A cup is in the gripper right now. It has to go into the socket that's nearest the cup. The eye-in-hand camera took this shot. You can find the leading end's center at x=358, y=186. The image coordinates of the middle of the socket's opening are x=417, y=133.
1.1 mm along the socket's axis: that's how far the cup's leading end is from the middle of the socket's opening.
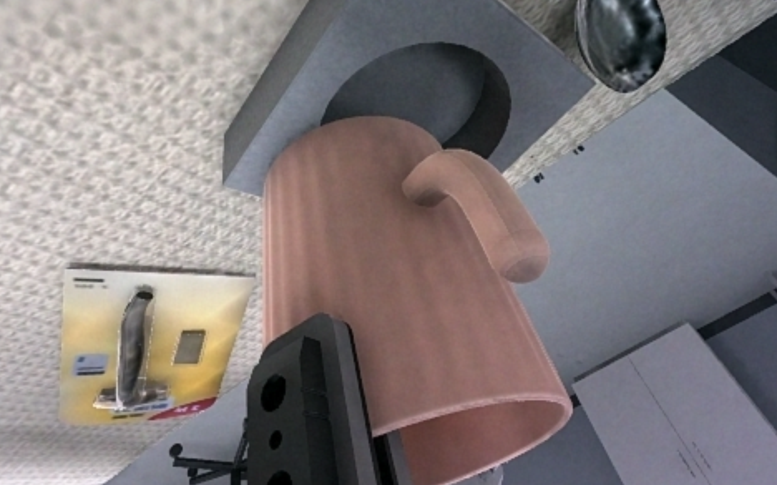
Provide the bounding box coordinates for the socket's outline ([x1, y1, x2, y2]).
[318, 42, 510, 202]

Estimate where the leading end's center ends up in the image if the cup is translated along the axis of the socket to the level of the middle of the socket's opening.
x=358, y=184

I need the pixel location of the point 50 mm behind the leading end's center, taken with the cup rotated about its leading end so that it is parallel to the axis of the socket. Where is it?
x=388, y=294

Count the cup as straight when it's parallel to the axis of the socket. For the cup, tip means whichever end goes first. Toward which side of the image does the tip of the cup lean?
Right

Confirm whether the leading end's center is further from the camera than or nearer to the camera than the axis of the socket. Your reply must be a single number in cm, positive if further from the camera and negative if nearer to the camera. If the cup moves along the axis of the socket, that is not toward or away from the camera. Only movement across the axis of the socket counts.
1.5
